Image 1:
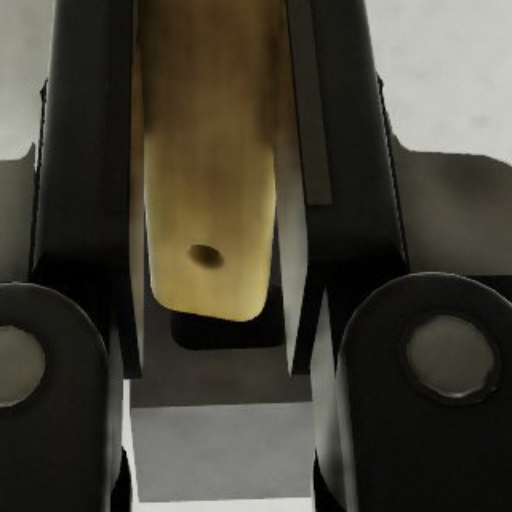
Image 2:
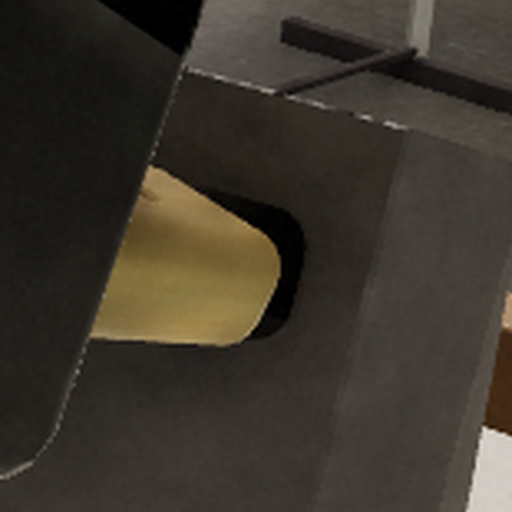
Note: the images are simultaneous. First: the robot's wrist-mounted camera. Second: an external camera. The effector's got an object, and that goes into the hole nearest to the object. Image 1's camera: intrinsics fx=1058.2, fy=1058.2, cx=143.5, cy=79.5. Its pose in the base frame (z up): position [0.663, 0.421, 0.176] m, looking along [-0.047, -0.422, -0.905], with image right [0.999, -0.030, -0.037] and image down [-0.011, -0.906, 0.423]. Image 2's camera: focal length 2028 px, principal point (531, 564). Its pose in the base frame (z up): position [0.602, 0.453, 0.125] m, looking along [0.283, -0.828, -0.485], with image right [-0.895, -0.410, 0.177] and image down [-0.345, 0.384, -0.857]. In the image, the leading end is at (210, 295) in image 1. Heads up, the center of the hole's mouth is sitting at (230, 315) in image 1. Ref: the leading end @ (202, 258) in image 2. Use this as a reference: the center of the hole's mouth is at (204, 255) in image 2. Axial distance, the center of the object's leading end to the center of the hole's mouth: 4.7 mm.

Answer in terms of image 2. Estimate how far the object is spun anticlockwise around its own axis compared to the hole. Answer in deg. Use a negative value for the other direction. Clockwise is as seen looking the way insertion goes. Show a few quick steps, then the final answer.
Across its leading end, its midline runs from (178, 307) to (228, 208)
Matched to the hole, that would run from (189, 312) to (216, 203)
So it's rolled about 14° clockwise
Answer: -14
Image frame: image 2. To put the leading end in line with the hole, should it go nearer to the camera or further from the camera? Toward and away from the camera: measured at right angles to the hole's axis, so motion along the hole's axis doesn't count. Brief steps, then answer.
Image 2: leading end at (202, 258), hole at (204, 255)
Image 1: leading end at (210, 295), hole at (230, 315)
Let g be the gap along the axis, d the offset away from image 2's camera, and s the offset downward in image 2
s ≈ 0.2 mm
In image 2 it looks 0.1 mm out along the axis: 0.48 g + 0.88 d = 0.1
In image 1 it looks -2.4 mm across the axis (right is positive): 0.97 d - 0.24 s = -2.4
Solving: g = 4.7 mm, d = -2.4 mm
Answer: further
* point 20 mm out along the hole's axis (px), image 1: (233, 210)
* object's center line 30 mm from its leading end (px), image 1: (210, 119)
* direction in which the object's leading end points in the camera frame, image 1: [0.04, 0.71, 0.70]
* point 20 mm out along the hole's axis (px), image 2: (38, 232)
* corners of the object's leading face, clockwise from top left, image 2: (155, 162), (302, 254), (250, 354), (106, 261)
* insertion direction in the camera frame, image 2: [0.33, -0.08, 0.94]
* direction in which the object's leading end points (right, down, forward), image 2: [0.32, -0.07, 0.94]
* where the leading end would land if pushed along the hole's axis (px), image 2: (236, 262)
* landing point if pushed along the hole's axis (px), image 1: (210, 317)
